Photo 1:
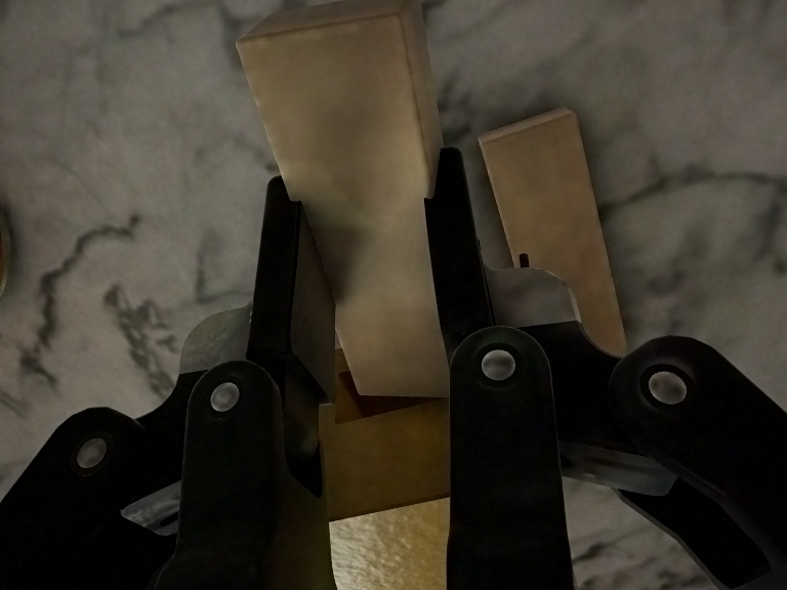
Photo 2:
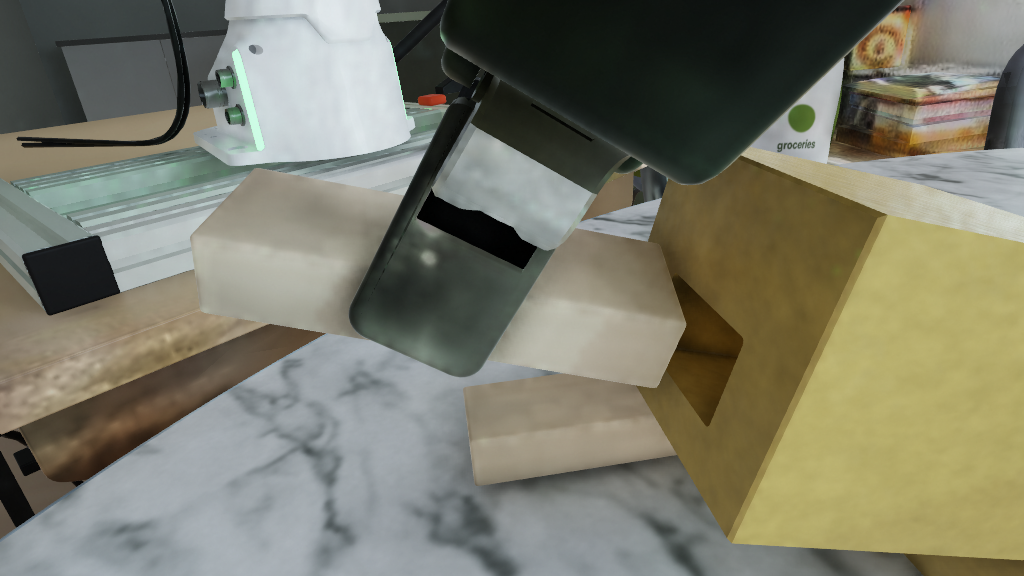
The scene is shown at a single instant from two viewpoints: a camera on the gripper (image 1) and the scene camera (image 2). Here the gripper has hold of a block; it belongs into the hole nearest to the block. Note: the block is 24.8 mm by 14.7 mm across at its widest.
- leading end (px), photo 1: (418, 373)
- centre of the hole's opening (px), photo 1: (388, 385)
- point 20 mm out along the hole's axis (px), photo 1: (356, 324)
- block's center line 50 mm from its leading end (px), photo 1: (367, 170)
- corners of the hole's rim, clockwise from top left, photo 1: (338, 373), (439, 347), (445, 398), (334, 425)
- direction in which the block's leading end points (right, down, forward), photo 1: [0.20, 0.77, 0.60]
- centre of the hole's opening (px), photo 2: (689, 343)
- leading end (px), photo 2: (659, 312)
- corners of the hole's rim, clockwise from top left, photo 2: (674, 271), (745, 339), (707, 429), (648, 346)
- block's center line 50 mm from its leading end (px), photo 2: (379, 262)
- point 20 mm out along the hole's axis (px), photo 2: (577, 328)
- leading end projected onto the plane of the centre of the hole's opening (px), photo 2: (674, 314)
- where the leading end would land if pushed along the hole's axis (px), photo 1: (422, 381)

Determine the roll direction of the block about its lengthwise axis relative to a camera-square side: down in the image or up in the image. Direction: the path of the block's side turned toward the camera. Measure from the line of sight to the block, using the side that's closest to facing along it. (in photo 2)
down

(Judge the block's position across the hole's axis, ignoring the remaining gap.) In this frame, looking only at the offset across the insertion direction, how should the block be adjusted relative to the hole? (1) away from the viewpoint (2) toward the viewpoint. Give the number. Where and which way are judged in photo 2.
2

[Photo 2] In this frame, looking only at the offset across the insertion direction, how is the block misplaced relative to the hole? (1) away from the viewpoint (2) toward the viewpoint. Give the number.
1

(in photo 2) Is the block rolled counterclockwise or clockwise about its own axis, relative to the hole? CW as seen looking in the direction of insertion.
clockwise

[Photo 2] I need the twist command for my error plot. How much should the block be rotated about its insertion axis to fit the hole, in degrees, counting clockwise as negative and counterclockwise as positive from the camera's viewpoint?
13°

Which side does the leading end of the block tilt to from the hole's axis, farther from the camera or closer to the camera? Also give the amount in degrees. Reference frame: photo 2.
closer, 8°

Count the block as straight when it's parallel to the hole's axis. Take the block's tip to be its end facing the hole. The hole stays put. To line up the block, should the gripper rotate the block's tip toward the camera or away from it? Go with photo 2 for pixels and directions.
Rotate the tip 8° away from the camera.

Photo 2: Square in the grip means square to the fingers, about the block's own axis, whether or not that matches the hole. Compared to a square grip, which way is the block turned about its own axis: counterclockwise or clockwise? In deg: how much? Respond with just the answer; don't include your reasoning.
clockwise, 11°
